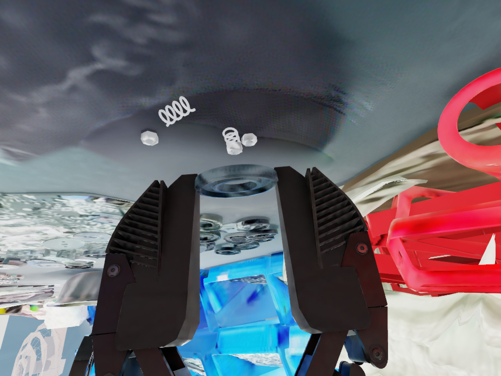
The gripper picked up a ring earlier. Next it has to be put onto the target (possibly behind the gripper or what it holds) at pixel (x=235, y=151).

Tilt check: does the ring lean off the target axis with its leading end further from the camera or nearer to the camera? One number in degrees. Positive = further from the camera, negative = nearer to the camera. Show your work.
Leading end at (236,178)
10 mm back along its center line: (237,195)
If it were straight, that would be at (237,194)
The difference has a component of 1.2 px further from the camera
At about 0.7 px/mm, that's 1.2 / 0.7 = 1.7 mm
Its rear end leans asin(1.7 / 10) = 10° that way, so its leading end points nearer to the camera
Answer: -10
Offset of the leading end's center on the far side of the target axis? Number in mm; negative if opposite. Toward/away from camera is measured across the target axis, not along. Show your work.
Leading end at (236,178), target at (235,151)
Gap along the axis ≈ 20.3 mm
Pushed straight on, it lands at (234,149)
Its miss has a component of 2.1 px nearer to the camera
Scale that way ≈ 0.9 px/mm
Offset = 2.1 / 0.9 = 2.3 mm
Answer: -2.3
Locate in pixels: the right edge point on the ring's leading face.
(276,175)
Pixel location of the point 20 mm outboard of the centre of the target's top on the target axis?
(237,179)
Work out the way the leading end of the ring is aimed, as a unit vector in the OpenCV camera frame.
[-0.10, -0.96, 0.25]
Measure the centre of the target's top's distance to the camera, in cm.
16.1 cm
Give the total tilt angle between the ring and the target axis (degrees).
10 degrees
